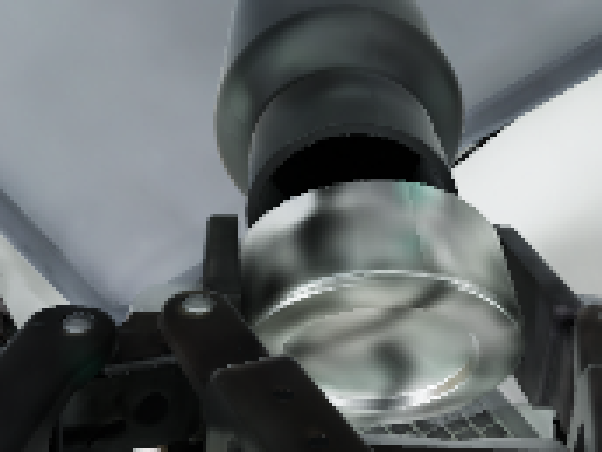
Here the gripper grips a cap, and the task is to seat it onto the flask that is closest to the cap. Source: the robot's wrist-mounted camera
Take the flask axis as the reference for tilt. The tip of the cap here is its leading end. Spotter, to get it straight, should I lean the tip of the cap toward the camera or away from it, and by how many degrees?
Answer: Away from the camera, 16°
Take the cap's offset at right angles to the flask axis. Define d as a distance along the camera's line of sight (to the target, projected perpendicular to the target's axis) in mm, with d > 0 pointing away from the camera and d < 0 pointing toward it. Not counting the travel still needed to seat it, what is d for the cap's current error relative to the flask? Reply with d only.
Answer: 5
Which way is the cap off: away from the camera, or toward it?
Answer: away
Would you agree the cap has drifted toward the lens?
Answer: No
